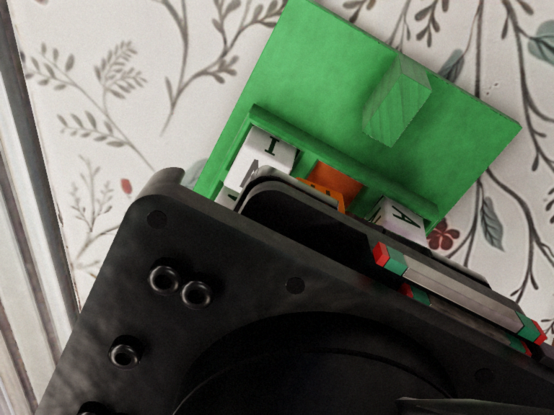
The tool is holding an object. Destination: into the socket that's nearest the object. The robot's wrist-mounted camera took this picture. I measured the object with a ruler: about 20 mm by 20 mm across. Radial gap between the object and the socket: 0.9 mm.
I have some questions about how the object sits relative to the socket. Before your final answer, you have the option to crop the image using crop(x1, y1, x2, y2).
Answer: crop(240, 80, 420, 260)
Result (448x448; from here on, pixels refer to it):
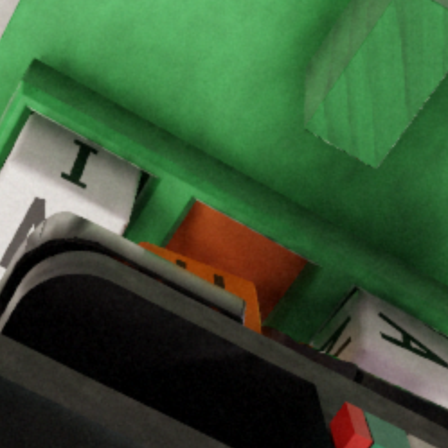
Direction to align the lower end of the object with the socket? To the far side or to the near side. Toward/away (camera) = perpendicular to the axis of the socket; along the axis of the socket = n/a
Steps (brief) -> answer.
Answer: Leading end at (173, 312), socket at (219, 287)
Gap along the axis ≈ 7.9 mm
Pushed straight in, it lands at (178, 288)
Its miss has a component of 7.1 px to the far side
Scale that way ≈ 5.29 px/mm
Offset = 7.1 / 5.29 = 1.3 mm
=> Near side
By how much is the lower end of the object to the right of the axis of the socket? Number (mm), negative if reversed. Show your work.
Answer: Leading end at (173, 312), socket at (219, 287)
Gap along the axis ≈ 7.9 mm
Pushed straight in, it lands at (178, 288)
Its miss has a component of 41.1 px left
Scale that way ≈ 6.15 px/mm
Offset = 41.1 / 6.15 = 6.7 mm
=> -6.7
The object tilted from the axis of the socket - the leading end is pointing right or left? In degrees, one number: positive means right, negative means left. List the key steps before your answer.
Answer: Leading end at (173, 312)
10 mm back along its center line: (174, 341)
If it were straight, that would be at (167, 346)
The difference has a component of 5.7 px right
At about 6.61 px/mm, that's 5.7 / 6.61 = 0.9 mm
Its tail end leans asin(0.9 / 10) = 5° that way, so its leading end points left
=> -5
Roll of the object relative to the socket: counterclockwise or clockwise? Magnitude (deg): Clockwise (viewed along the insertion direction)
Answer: 7° counterclockwise
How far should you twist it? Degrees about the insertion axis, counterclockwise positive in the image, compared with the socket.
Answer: -7
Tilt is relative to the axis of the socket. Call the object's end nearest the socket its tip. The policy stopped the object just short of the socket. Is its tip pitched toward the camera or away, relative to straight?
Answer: Its tip is pitched away from the camera.
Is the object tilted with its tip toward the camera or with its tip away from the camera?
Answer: It's tilted 6° with its tip away from the camera.
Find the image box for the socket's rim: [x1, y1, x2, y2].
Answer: [123, 198, 321, 370]
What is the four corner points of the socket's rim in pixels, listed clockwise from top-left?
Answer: (193, 198), (321, 267), (244, 370), (123, 306)
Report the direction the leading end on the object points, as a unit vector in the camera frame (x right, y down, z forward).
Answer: [0.05, -0.44, 0.90]
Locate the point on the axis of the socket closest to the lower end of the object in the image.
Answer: (216, 312)
